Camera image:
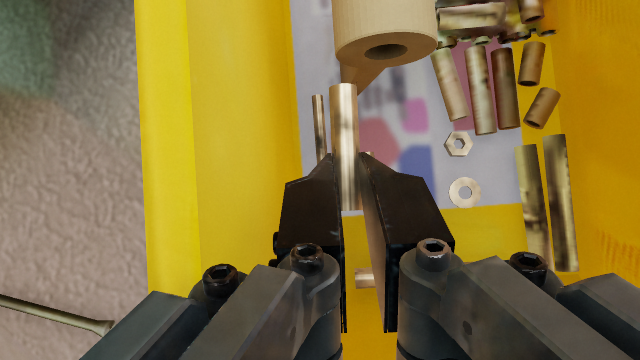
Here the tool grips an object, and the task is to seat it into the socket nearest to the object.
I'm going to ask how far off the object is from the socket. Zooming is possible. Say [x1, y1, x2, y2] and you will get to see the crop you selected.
[240, 0, 480, 240]
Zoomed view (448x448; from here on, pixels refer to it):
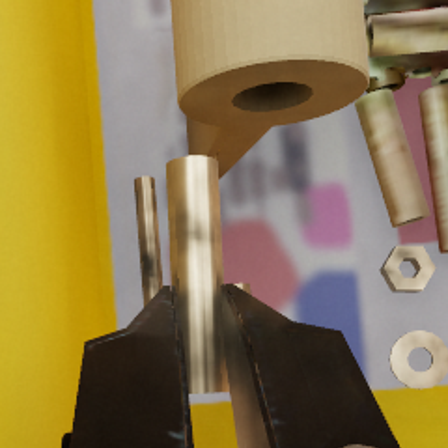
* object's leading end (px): (191, 163)
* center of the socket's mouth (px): (272, 97)
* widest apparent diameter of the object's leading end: 52 px
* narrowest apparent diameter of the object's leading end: 15 px
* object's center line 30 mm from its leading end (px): (200, 349)
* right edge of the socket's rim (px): (313, 93)
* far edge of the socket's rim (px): (271, 111)
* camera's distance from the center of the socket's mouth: 14.0 cm
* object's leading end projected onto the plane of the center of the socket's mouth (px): (187, 102)
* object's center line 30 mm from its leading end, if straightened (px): (204, 348)

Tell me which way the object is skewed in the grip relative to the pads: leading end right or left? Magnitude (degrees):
0°

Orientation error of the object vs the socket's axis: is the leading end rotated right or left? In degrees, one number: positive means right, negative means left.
1

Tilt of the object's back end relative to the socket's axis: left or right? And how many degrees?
left, 1°

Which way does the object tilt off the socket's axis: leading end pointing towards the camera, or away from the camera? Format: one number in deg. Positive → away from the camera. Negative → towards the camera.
0

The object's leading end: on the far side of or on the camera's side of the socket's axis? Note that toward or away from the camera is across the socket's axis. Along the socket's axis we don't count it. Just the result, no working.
camera's side

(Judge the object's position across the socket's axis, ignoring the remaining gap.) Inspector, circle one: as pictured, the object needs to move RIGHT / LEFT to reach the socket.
Right

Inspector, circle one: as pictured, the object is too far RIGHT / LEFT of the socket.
Left
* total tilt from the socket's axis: 1°
